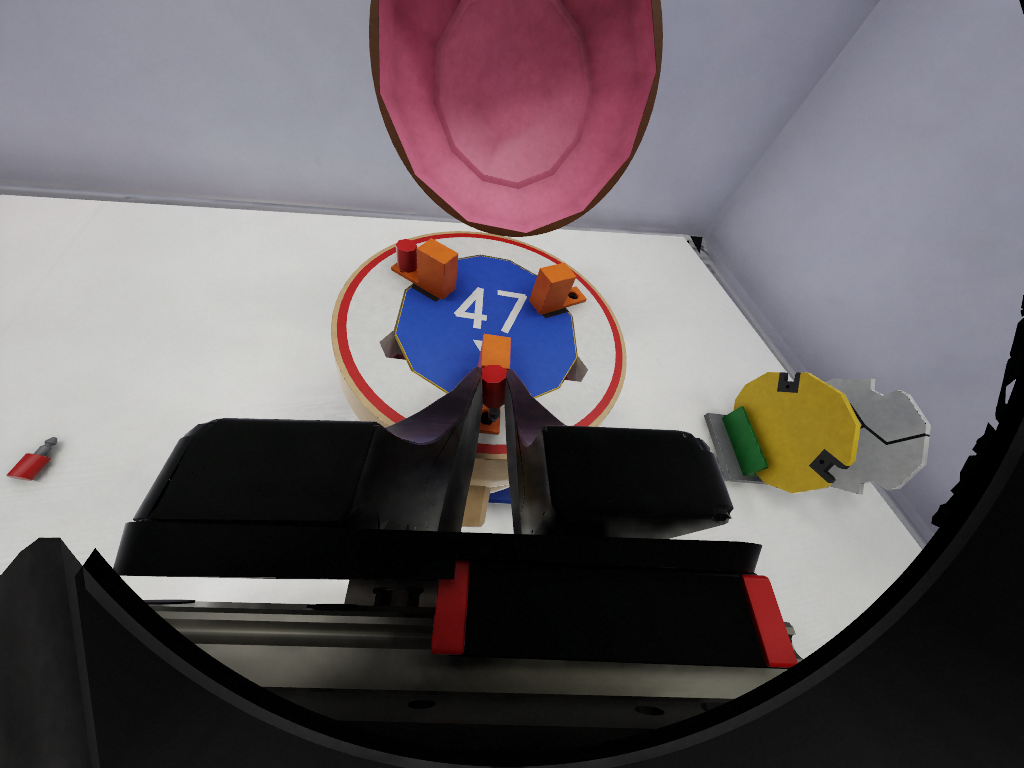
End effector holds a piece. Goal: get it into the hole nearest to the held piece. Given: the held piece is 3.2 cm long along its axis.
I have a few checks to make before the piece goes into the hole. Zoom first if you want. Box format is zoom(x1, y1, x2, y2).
zoom(410, 360, 510, 460)
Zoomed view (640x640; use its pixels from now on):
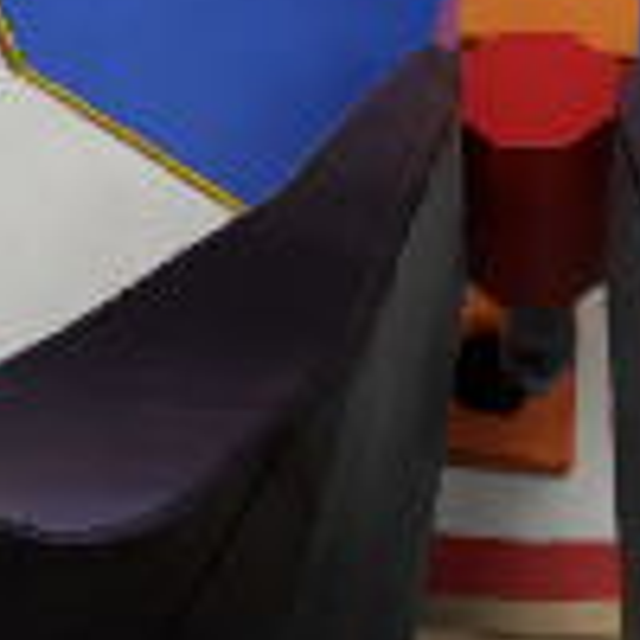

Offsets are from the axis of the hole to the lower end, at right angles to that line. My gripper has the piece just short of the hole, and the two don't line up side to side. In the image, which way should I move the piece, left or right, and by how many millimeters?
Left, 4.0 mm

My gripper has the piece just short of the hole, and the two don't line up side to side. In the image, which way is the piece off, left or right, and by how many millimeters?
Right, 4.0 mm

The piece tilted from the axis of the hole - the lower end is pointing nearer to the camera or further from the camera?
nearer

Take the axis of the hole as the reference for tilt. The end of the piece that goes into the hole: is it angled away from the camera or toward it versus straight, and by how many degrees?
Toward the camera, 11°

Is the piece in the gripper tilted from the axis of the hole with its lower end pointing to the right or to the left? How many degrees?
right, 13 deg

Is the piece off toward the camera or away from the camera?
toward the camera

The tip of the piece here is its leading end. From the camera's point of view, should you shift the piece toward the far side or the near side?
The far side

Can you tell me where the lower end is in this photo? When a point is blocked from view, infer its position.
[539, 383]

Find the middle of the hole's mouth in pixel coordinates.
[491, 366]

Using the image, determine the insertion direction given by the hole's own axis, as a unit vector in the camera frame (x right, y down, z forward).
[-0.20, 0.53, 0.82]

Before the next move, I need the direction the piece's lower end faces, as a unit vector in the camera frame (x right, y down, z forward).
[-0.03, 0.73, 0.68]

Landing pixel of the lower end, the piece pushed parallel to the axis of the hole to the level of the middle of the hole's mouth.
[532, 401]
